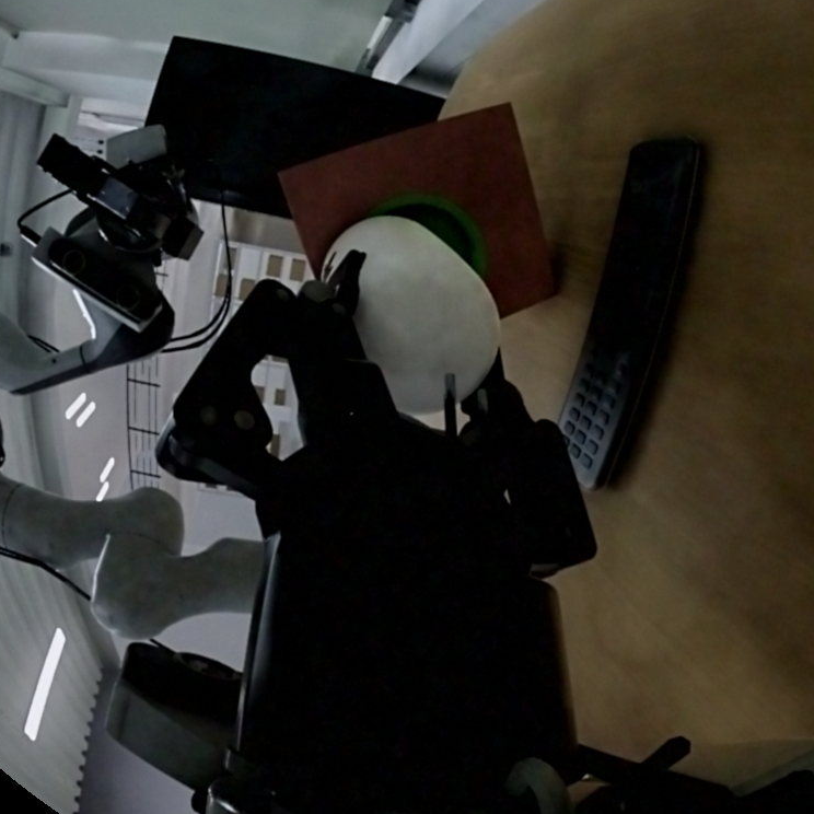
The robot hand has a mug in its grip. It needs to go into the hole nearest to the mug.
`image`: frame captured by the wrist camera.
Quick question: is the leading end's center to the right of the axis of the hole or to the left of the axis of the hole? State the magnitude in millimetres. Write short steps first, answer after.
Leading end at (386, 279), hole at (417, 268)
Gap along the axis ≈ 4.0 mm
Pushed straight in, it lands at (384, 277)
Its miss has a component of 32.5 px to the left
Scale that way ≈ 1.74 px/mm
Offset = 32.5 / 1.74 = 18.7 mm
Final answer: Left, 18.7 mm
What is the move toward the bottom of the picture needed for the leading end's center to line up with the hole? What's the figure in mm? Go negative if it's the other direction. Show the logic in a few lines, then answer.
Leading end at (386, 279), hole at (417, 268)
Gap along the axis ≈ 4.0 mm
Pushed straight in, it lands at (384, 277)
Its miss has a component of 7.1 px toward the bottom of the picture
Scale that way ≈ 1.73 px/mm
Offset = 7.1 / 1.73 = 4.1 mm
Final answer: -4.1
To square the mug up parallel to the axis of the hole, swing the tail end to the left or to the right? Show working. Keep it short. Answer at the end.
Leading end at (386, 279)
50 mm back along its center line: (401, 310)
If it were straight, that would be at (405, 305)
The difference has a component of 3.9 px to the left
At about 2.18 px/mm, that's 3.9 / 2.18 = 1.8 mm
Its tail end leans asin(1.8 / 50) = 2° that way, so its leading end points to the right
Final answer: Right
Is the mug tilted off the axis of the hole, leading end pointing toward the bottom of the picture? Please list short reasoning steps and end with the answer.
Leading end at (386, 279)
50 mm back along its center line: (401, 310)
If it were straight, that would be at (405, 305)
The difference has a component of 4.4 px toward the bottom of the picture
At about 2.12 px/mm, that's 4.4 / 2.12 = 2.1 mm
Its tail end leans asin(2.1 / 50) = 2° that way, so its leading end points toward the top of the picture
Final answer: No
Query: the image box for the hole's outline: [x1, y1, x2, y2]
[352, 203, 477, 328]
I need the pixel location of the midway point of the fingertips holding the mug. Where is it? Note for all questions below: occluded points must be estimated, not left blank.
(415, 297)
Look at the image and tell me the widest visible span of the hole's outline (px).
128 px
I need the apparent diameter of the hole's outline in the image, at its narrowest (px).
121 px
